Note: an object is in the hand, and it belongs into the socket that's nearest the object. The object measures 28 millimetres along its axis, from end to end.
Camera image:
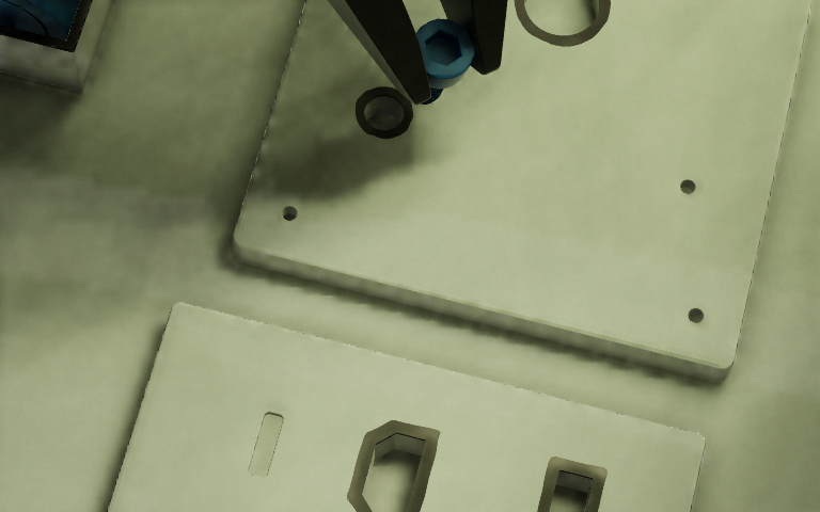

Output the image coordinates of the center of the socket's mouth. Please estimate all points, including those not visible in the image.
[384, 112]
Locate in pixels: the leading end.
[422, 86]
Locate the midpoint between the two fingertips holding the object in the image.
[454, 76]
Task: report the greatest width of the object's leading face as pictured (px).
39 px
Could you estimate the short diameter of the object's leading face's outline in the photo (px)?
36 px
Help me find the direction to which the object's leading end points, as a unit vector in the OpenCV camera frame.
[-0.14, 0.21, 0.97]
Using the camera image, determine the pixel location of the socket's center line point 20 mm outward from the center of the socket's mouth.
[386, 71]
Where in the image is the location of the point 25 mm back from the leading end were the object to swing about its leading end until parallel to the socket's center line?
[428, 33]
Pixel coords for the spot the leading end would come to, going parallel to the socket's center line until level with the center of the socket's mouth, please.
[420, 111]
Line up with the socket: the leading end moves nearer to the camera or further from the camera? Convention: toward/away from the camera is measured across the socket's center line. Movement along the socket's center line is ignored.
Nearer
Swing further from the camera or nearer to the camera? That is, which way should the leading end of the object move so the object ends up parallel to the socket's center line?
Nearer
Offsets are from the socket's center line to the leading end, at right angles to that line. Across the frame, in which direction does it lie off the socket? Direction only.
right
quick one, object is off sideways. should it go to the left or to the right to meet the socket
to the left
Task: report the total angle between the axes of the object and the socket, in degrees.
12 deg
